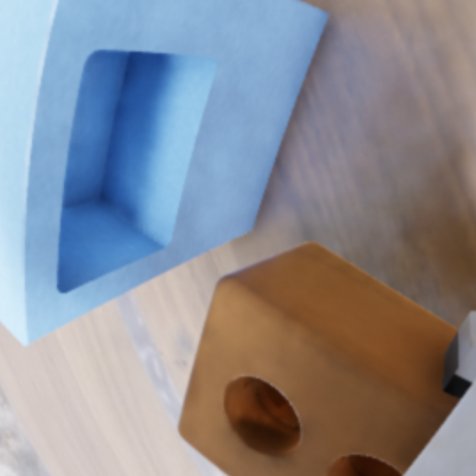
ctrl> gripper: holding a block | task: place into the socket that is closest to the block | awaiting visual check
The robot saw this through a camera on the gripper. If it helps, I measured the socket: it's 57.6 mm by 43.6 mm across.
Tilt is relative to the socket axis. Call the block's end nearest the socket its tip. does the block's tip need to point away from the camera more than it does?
no
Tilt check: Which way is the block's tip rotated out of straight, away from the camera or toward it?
The tip is rotated 3° away from the camera.
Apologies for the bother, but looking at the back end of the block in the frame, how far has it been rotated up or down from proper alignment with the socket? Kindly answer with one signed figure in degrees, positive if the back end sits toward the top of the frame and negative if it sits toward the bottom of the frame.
-4°
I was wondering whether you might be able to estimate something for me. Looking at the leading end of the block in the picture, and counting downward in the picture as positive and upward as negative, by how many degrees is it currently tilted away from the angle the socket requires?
-4°
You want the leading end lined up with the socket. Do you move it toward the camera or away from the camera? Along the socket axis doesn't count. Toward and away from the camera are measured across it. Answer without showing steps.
Toward
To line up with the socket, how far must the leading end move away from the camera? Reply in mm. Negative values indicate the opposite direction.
-28.4
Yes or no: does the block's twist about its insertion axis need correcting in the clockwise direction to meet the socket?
No
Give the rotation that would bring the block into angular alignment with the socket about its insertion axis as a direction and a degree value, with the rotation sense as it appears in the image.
anticlockwise 2 deg
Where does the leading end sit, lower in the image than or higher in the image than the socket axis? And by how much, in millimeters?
Lower, 21.3 mm
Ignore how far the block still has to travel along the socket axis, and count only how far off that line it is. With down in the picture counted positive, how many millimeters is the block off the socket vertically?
21.3 mm
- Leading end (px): [237, 334]
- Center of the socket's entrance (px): [135, 169]
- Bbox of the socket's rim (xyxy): [56, 49, 220, 297]
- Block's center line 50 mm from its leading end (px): [397, 444]
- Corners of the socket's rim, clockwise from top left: [87, 49], [220, 58], [170, 245], [56, 297]
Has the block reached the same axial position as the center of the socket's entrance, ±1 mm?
No
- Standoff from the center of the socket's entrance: 35.3 mm
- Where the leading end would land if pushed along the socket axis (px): [142, 271]
